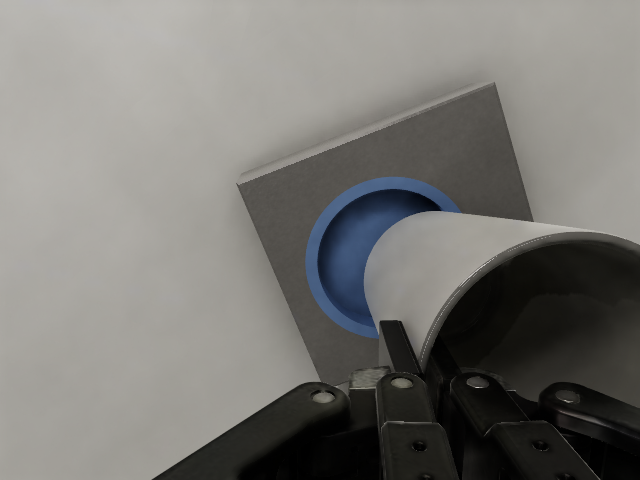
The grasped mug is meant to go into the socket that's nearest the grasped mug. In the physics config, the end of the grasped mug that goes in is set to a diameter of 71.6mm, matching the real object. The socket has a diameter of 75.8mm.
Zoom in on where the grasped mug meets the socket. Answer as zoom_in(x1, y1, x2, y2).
zoom_in(220, 100, 600, 480)
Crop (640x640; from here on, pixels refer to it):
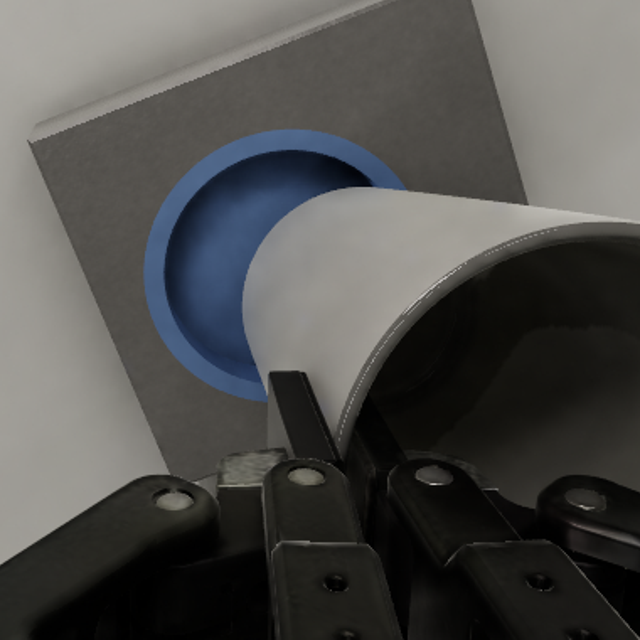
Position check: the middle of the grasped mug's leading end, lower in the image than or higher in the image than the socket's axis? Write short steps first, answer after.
Leading end at [357, 302], socket at [286, 271]
Gap along the axis ≈ 13.0 mm
Pushed straight in, it lands at [346, 289]
Its miss has a component of 19.2 px down in the image
Scale that way ≈ 3.07 px/mm
Offset = 19.2 / 3.07 = 6.3 mm
Final answer: lower
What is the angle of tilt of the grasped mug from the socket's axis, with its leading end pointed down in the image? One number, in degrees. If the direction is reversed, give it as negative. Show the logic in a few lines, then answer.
Leading end at [357, 302]
50 mm back along its center line: [415, 349]
If it were straight, that would be at [410, 369]
The difference has a component of 19.9 px up in the image
At about 3.81 px/mm, that's 19.9 / 3.81 = 5.2 mm
Its rear end leans asin(5.2 / 50) = 6° that way, so its leading end points down in the image
Final answer: 6
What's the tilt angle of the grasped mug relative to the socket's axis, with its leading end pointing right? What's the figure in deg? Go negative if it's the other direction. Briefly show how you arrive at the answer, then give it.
Leading end at [357, 302]
50 mm back along its center line: [415, 349]
If it were straight, that would be at [410, 369]
The difference has a component of 4.2 px right
At about 4.01 px/mm, that's 4.2 / 4.01 = 1.0 mm
Its rear end leans asin(1.0 / 50) = 1° that way, so its leading end points left
Final answer: -1
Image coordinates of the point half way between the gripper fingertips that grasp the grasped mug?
[311, 421]
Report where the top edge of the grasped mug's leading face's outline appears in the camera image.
[360, 186]
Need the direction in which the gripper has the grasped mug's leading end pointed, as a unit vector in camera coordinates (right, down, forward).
[-0.08, -0.15, 0.98]
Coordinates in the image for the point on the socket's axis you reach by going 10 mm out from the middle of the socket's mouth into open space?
[292, 281]
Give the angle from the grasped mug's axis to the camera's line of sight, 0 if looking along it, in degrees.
21 deg
